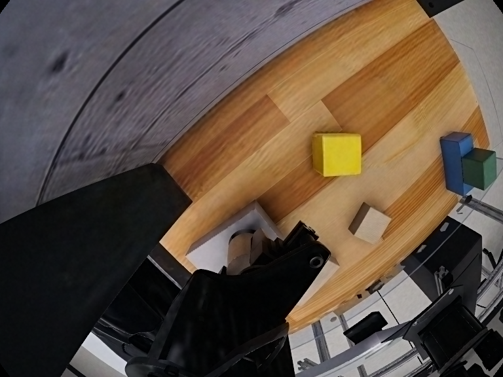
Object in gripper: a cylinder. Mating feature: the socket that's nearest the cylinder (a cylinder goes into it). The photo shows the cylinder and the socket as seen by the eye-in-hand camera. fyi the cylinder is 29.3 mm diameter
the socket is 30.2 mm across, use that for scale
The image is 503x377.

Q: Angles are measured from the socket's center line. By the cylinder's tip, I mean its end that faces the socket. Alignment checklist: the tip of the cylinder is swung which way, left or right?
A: left
